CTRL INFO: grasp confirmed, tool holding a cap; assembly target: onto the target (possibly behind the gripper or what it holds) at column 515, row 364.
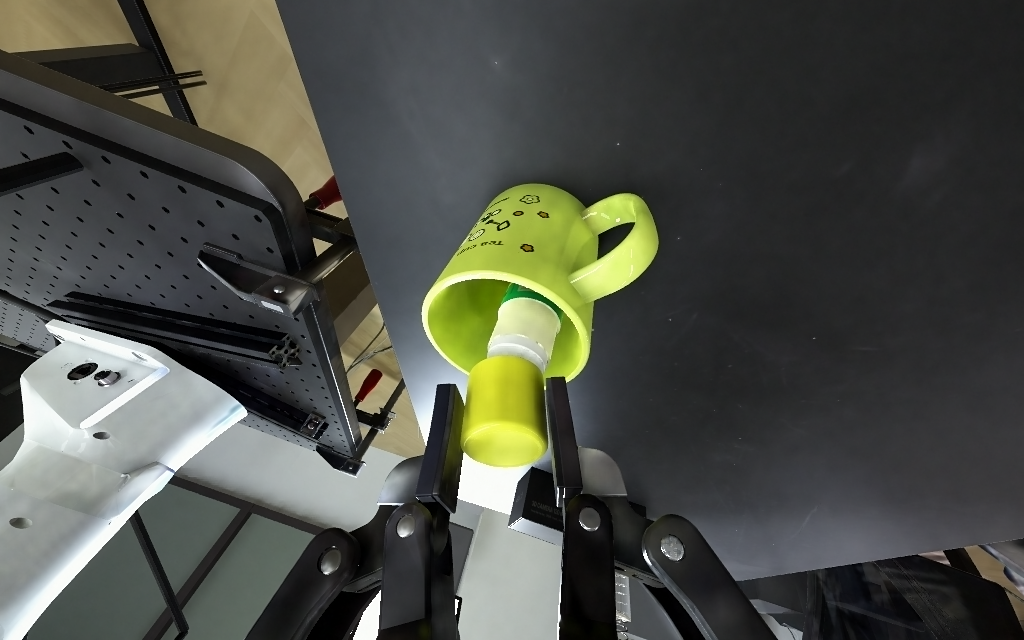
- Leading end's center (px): [506, 380]
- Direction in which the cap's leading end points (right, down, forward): [0.01, -0.65, 0.76]
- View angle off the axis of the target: 55°
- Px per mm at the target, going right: 2.4
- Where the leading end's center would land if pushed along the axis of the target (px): [509, 370]
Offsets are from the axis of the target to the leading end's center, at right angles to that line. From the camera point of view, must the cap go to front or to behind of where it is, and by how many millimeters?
To front, 5.3 mm
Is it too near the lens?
No
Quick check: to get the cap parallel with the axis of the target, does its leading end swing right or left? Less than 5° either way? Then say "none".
Right
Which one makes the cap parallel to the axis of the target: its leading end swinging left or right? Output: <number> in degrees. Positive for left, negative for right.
-13
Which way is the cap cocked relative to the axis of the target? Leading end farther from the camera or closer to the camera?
Farther
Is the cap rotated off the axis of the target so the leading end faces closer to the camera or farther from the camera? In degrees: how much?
Farther, 7°
